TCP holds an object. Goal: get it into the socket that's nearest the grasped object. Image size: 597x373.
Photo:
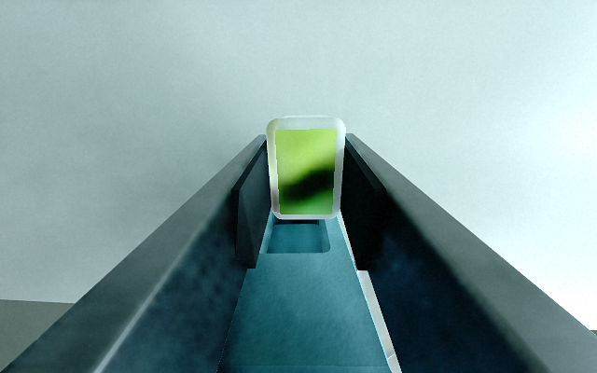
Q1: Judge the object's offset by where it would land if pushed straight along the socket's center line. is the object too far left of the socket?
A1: no
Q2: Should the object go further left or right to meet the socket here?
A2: left
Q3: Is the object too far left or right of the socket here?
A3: right
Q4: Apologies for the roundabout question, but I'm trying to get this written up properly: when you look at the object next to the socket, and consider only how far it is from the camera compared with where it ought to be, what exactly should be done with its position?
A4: Move it closer to the camera
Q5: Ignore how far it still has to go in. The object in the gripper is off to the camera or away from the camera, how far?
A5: Away from the camera, 5.8 mm.
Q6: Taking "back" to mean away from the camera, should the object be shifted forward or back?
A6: forward
